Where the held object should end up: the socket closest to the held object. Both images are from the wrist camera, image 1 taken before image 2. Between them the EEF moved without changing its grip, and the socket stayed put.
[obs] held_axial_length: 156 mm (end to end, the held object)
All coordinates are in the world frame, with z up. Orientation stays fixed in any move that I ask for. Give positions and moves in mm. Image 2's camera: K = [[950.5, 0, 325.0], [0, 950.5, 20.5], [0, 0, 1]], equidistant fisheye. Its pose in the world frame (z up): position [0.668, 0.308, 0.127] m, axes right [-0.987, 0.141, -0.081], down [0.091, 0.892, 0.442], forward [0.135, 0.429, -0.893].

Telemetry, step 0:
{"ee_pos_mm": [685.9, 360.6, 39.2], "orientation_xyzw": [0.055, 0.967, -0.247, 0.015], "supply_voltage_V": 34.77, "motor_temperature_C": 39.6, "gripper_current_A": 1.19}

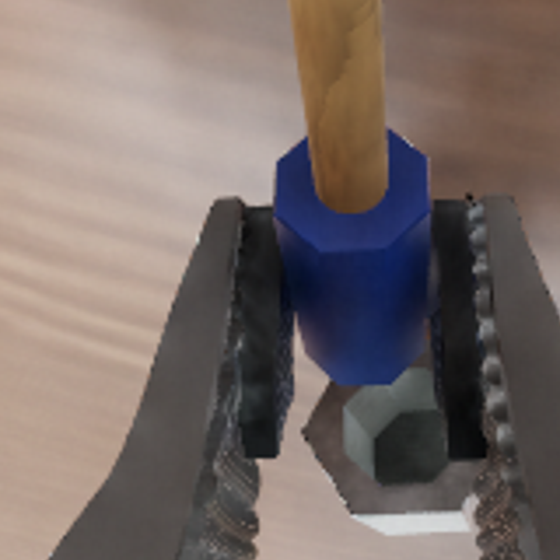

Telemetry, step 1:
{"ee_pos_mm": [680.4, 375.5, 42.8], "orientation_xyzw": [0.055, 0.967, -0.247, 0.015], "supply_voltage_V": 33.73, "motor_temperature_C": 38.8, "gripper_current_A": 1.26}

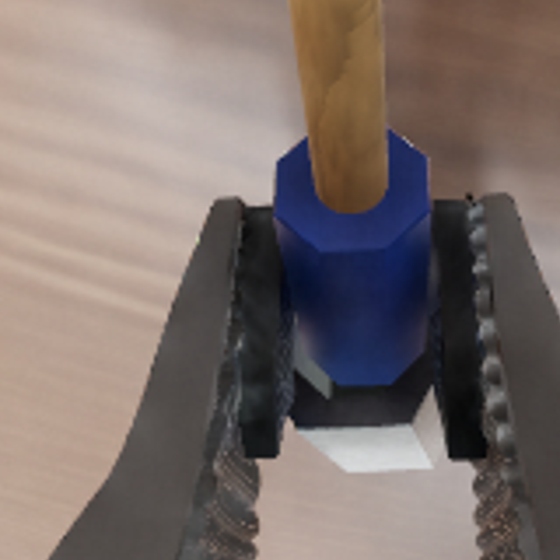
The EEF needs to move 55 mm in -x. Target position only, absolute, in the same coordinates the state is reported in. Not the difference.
[625.4, 375.5, 42.8]
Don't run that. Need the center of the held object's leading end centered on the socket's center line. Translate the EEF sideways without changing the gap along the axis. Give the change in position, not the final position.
[1.9, -0.2, -0.3]
